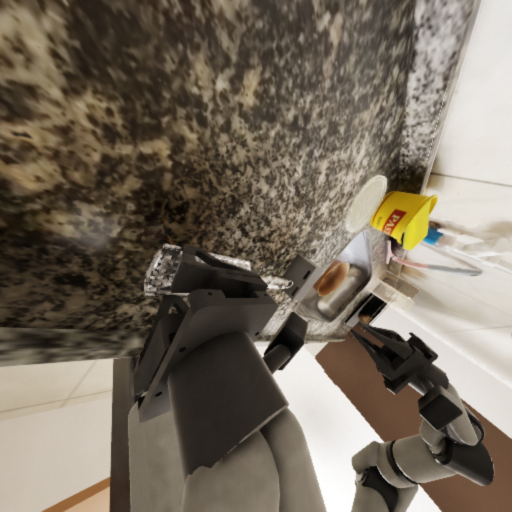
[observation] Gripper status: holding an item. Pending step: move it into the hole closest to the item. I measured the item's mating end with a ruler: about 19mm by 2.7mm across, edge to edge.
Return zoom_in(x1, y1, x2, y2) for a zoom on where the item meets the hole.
zoom_in(220, 240, 320, 340)
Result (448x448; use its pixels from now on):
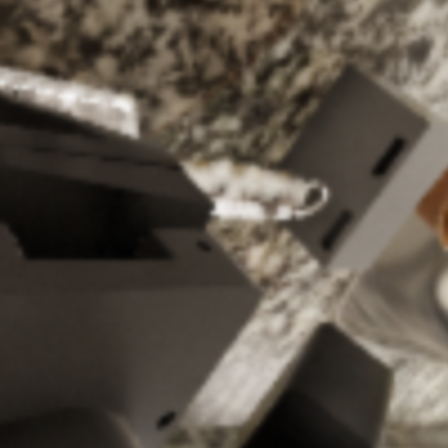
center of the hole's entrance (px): (336, 229)
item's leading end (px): (324, 200)
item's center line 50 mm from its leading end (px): (252, 192)
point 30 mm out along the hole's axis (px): (299, 226)
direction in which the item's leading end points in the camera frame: [0.71, 0.18, 0.68]
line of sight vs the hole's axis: 30°

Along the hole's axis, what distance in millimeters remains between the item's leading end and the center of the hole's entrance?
Unclear from this far: roughly 0 to 33 mm. A closer look would settle it.
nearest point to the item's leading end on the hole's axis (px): (320, 228)
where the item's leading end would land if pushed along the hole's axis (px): (339, 202)

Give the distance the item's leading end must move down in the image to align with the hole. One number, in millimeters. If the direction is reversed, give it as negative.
12.1

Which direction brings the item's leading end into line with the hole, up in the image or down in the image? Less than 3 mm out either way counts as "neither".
down

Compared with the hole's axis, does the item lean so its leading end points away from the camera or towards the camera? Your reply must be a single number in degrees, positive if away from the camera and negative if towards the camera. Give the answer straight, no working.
-2

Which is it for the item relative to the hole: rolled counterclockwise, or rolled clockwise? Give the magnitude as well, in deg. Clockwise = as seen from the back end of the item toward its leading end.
Can't tell exactly from this view: probably between 15° clockwise and 12° counterclockwise. I'd look again from closer, or from another side.

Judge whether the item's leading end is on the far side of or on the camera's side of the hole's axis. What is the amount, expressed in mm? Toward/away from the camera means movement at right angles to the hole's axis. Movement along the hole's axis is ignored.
Hard to tell from this view: somewhere between 6.0 mm to the camera's side and 4.0 mm to the far side. A closer look or another angle would help.

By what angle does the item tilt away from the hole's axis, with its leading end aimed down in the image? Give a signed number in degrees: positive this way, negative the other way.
-1

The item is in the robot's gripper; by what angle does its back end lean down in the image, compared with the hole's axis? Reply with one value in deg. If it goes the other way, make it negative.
1
